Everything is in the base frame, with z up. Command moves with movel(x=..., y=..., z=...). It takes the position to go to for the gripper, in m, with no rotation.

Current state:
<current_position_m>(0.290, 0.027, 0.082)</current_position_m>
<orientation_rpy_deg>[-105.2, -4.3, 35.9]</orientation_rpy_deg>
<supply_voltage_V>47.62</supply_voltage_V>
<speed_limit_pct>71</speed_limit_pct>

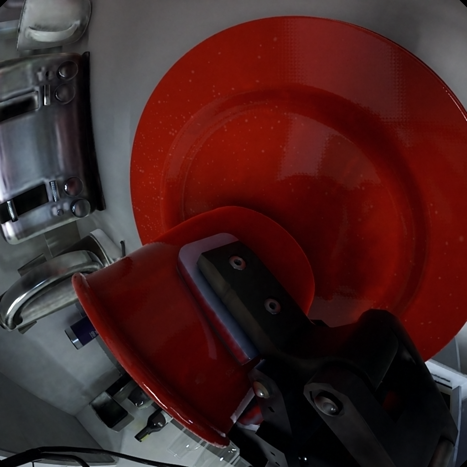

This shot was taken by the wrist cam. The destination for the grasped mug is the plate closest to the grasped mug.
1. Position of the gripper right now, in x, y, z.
(0.290, 0.027, 0.082)
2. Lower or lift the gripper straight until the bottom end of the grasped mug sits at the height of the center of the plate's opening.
movel(x=0.290, y=0.027, z=0.076)
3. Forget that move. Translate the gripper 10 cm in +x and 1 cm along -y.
movel(x=0.390, y=0.017, z=0.082)
